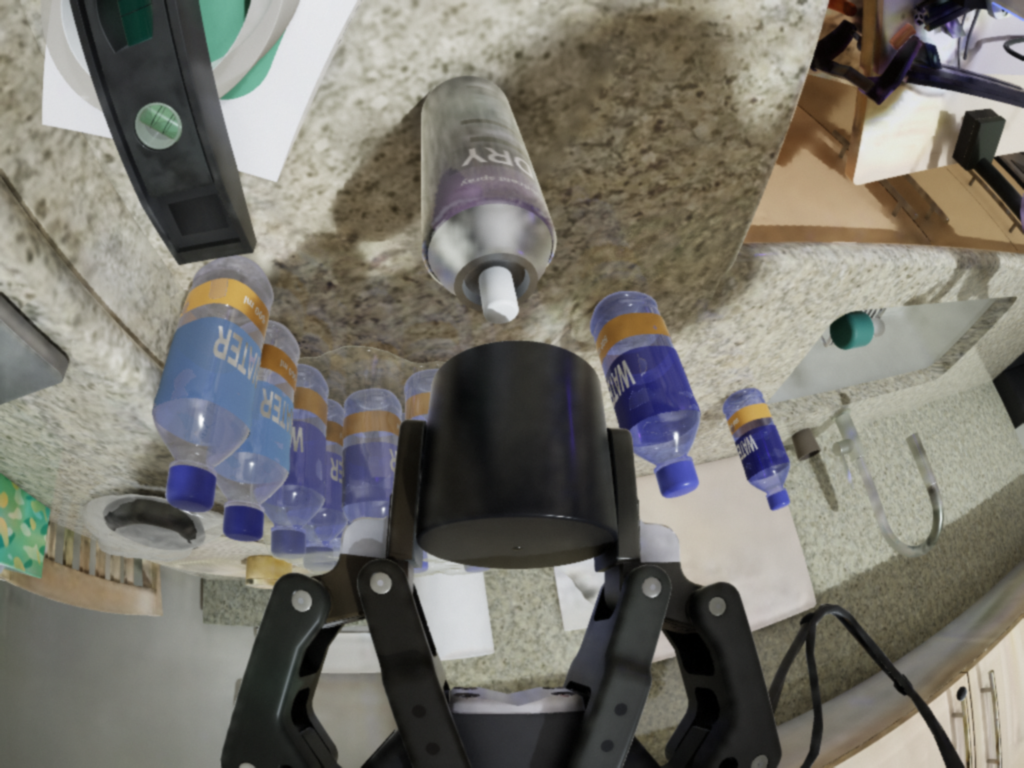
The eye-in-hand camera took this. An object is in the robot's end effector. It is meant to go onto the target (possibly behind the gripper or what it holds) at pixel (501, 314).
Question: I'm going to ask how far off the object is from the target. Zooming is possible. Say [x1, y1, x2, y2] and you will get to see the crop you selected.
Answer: [380, 220, 660, 500]
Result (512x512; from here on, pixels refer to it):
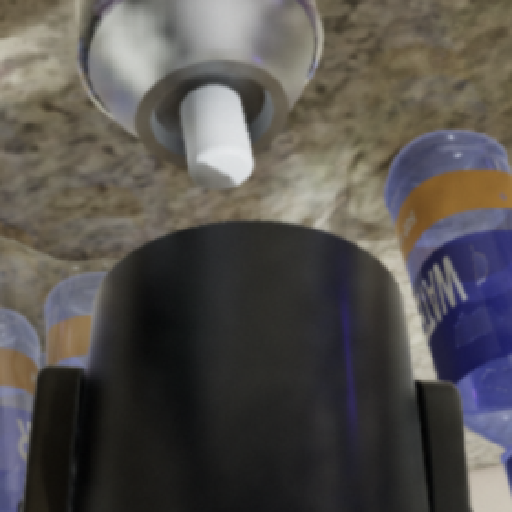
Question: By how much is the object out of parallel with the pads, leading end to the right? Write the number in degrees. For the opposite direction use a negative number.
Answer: 0
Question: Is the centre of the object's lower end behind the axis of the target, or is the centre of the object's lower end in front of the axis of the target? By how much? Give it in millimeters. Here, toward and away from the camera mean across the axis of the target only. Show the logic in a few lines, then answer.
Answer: Leading end at (249, 321), target at (222, 172)
Gap along the axis ≈ 30.2 mm
Pushed straight on, it lands at (223, 181)
Its miss has a component of 8.7 px away from the viewer
Scale that way ≈ 3.44 px/mm
Offset = 8.7 / 3.44 = 2.5 mm
Answer: Behind, 2.5 mm
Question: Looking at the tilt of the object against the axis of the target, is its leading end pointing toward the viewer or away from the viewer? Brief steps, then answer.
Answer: If it were straight, the object would be seen about 61° from end-on
It's seen about 56° from end-on
Its tail end leans 61 - 56 = 5° toward the viewer, so its leading end points away from the viewer
Answer: Away
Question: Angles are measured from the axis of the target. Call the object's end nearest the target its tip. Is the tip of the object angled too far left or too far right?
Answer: Too far right
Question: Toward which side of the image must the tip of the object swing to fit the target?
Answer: Left
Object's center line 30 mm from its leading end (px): (250, 490)
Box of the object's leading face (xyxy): [94, 219, 403, 396]
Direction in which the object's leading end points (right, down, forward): [0.00, -0.81, 0.58]
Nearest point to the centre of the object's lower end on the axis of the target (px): (247, 314)
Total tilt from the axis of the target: 9°
